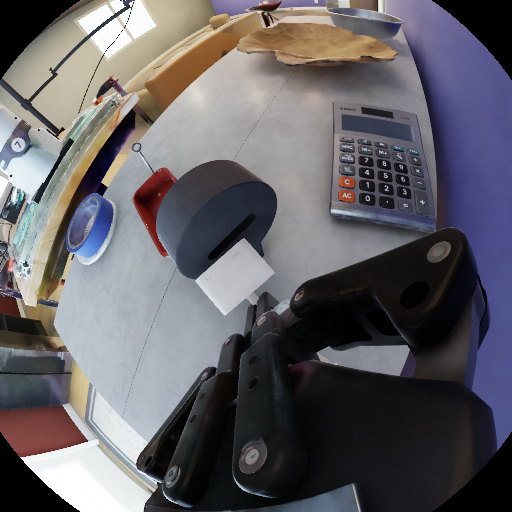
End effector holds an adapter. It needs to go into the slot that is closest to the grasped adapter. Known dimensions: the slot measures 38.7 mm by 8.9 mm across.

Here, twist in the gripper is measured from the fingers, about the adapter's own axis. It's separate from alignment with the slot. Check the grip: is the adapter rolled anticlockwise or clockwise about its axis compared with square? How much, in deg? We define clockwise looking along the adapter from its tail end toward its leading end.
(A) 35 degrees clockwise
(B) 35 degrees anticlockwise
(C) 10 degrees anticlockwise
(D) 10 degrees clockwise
D
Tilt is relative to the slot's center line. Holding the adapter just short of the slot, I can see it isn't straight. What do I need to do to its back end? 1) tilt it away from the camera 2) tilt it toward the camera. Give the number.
2
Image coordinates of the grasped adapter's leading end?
(219,259)
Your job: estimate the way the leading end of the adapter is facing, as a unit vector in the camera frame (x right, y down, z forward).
[-0.66, -0.75, 0.07]
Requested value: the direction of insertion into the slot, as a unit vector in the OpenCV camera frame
[-0.64, -0.66, 0.39]
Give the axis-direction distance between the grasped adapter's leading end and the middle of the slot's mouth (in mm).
6.4 mm
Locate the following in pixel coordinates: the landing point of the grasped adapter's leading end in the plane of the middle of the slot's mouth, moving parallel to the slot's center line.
(213,252)
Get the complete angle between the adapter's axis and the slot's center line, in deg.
19 degrees
